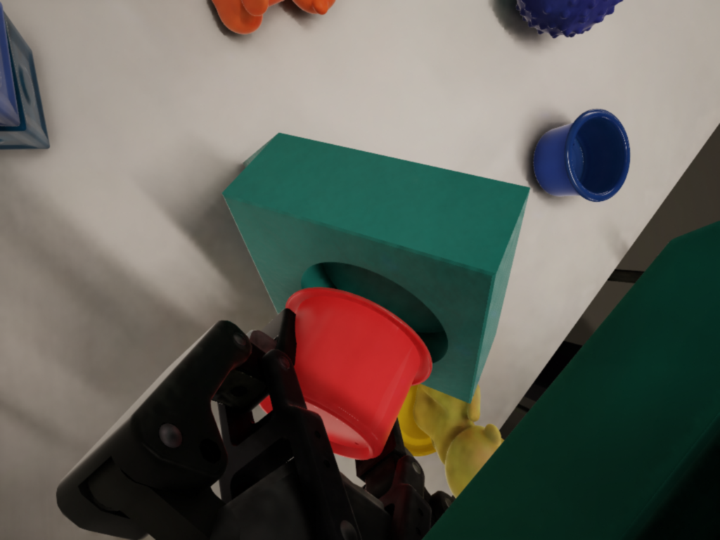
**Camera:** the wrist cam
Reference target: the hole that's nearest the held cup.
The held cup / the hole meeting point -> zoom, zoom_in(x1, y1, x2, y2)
zoom_in(260, 220, 530, 490)
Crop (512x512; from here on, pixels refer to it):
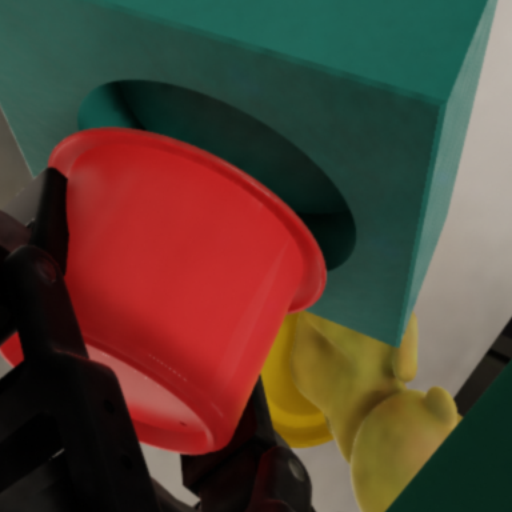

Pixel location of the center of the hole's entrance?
x=209, y=185

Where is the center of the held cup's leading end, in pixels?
x=185, y=222

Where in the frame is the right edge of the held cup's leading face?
x=318, y=292

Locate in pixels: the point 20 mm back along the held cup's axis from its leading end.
x=148, y=294

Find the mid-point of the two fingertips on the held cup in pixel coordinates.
x=126, y=267

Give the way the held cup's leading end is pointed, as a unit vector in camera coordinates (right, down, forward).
[0.41, -0.72, 0.56]

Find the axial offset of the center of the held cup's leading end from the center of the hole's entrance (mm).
11.5

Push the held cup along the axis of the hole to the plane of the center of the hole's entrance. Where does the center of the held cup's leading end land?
x=207, y=183

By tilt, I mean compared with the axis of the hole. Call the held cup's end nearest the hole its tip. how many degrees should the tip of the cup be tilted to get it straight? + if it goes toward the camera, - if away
+3°

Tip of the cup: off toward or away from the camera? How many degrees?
Away, 3°

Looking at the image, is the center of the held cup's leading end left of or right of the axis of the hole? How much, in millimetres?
0.8 mm left

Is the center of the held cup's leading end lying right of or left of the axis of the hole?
Left

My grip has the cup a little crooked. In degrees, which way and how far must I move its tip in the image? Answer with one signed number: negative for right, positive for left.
-2°

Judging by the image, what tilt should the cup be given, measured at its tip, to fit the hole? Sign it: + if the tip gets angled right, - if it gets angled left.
2°
